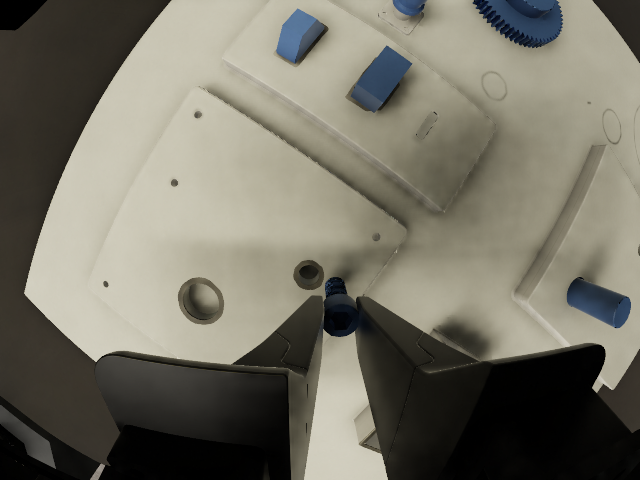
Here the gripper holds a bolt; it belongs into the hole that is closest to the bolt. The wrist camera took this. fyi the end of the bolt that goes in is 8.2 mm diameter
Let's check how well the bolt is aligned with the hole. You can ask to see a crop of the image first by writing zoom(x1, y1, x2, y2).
zoom(260, 220, 380, 340)
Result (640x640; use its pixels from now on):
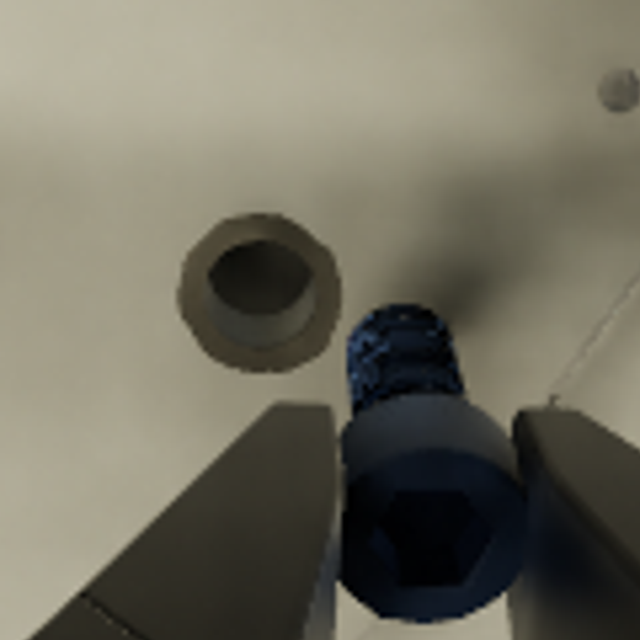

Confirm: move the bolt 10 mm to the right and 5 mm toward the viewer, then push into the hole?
No. That move goes the wrong way. Swing the bolt's tail end 7.5° toward the viewer, pivoting on its leading end. Shift the bolt 10 mm to the left and 5 mm toward the viewer. Then push it straight in.

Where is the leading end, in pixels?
(399,349)

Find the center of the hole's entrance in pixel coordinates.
(260,295)

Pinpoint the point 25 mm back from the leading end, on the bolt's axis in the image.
(426,513)

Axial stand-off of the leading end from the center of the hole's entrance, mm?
Hard to tell when looking along the axis: roughly 0 to 13 mm. A side view would settle it.

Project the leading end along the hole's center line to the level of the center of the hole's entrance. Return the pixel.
(395,335)

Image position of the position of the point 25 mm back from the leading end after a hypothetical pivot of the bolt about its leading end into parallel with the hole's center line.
(433,465)

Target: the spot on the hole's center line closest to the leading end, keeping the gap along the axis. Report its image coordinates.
(260,308)

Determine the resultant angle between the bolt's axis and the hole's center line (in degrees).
7.7°
